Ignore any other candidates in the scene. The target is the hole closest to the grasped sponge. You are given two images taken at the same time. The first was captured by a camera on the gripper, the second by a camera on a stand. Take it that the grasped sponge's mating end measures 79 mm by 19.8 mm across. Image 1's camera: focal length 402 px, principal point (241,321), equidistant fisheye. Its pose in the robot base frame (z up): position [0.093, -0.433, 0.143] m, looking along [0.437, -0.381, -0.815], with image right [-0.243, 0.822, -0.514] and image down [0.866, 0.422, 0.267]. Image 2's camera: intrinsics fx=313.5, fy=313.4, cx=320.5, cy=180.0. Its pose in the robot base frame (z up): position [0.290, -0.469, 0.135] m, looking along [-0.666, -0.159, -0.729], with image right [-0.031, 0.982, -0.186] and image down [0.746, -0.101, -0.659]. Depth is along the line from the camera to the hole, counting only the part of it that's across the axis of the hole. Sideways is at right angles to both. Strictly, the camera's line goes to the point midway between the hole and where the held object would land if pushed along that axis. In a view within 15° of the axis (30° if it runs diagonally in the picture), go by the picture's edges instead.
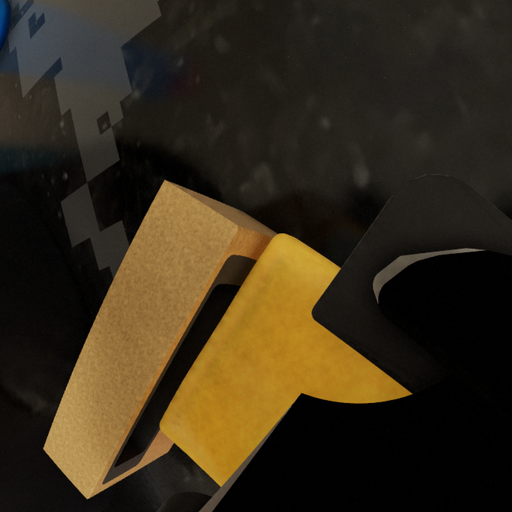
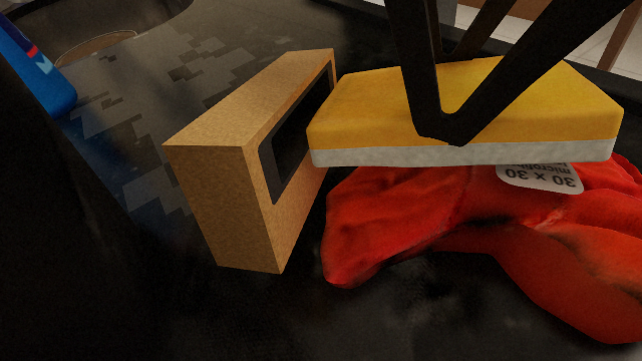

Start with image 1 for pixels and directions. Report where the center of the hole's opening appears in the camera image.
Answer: (173,383)

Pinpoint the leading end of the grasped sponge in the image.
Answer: (222,335)

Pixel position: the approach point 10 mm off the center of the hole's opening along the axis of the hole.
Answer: (194,402)

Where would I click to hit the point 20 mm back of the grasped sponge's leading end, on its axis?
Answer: (268,372)

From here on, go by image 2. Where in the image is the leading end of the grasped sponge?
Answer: (329,114)

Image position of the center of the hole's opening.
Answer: (308,117)

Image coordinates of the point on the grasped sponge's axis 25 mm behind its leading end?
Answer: (377,110)

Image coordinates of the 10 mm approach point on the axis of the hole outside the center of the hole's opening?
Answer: (330,117)

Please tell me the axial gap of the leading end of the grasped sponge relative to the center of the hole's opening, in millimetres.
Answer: 3.1

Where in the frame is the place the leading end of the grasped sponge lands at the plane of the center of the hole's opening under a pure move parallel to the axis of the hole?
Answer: (323,114)

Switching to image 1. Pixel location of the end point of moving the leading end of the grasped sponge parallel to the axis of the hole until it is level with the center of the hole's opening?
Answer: (215,329)

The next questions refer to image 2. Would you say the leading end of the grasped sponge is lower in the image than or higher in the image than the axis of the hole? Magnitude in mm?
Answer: 1.3 mm higher

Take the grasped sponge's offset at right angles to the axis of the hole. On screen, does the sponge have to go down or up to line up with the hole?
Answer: Down

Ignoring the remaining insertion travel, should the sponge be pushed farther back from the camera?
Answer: No.

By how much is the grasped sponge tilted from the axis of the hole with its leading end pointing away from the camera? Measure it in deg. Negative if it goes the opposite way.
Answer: 1

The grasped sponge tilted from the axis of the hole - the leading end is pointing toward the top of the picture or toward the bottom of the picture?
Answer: down

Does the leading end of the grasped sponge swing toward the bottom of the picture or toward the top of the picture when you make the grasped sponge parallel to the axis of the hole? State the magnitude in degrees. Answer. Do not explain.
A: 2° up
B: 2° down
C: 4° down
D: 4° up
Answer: D

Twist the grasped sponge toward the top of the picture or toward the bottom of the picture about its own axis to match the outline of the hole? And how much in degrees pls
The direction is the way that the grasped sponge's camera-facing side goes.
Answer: 1° down

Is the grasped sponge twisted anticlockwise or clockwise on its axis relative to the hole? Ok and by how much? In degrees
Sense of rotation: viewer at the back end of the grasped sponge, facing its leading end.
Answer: 1° clockwise
